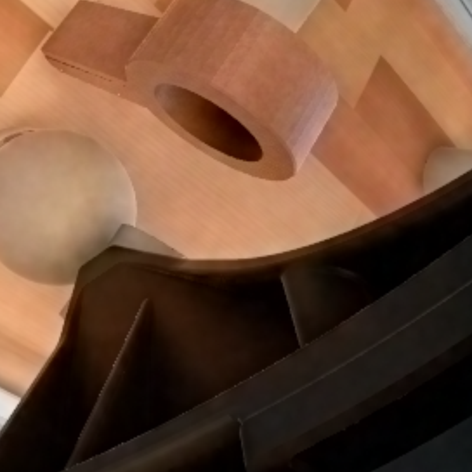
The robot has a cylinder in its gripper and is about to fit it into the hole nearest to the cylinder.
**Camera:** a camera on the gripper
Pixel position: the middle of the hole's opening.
[207, 124]
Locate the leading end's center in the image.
[169, 255]
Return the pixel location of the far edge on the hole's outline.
[199, 139]
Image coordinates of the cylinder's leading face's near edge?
[175, 249]
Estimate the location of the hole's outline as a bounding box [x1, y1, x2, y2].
[153, 83, 262, 161]
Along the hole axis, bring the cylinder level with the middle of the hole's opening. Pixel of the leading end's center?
[236, 152]
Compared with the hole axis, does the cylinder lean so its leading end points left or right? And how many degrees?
0°
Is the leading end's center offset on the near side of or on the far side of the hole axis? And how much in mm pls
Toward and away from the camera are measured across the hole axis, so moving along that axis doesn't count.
Far side, 7.2 mm
